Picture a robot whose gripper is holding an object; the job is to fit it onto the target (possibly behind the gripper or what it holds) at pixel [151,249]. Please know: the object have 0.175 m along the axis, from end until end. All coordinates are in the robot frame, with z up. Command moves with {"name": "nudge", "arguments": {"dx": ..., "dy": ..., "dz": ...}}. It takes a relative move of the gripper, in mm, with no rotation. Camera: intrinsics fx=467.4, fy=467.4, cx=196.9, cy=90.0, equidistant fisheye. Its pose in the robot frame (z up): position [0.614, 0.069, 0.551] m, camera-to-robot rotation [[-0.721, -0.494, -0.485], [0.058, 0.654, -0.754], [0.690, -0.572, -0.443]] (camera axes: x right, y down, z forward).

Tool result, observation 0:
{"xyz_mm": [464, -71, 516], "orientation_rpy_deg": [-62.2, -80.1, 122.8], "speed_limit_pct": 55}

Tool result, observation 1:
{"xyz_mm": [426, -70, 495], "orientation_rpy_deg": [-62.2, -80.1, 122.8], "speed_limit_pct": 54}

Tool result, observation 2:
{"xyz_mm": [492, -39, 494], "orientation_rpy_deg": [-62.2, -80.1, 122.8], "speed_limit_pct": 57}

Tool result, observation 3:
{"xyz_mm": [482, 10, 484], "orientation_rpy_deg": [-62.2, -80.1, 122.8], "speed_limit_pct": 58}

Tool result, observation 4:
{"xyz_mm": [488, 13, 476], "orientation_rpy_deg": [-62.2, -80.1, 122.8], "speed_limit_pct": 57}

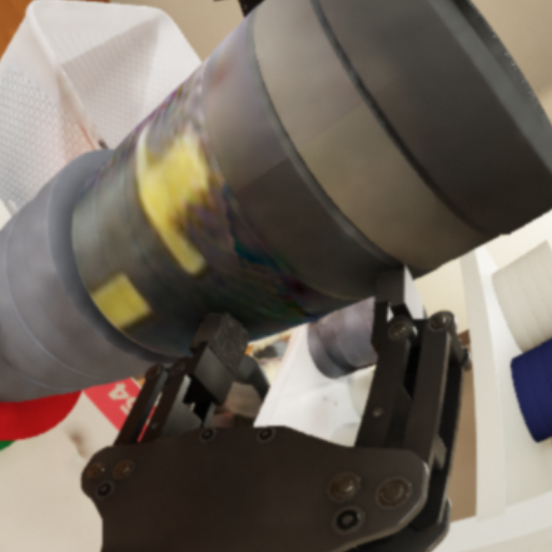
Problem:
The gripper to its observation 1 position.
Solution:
{"name": "nudge", "arguments": {"dx": -62, "dy": -83, "dz": 19}}
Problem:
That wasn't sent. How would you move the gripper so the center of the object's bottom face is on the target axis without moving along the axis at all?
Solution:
{"name": "nudge", "arguments": {"dx": 2, "dy": -5, "dz": 0}}
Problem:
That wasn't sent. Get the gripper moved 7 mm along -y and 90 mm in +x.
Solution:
{"name": "nudge", "arguments": {"dx": 90, "dy": -7, "dz": 0}}
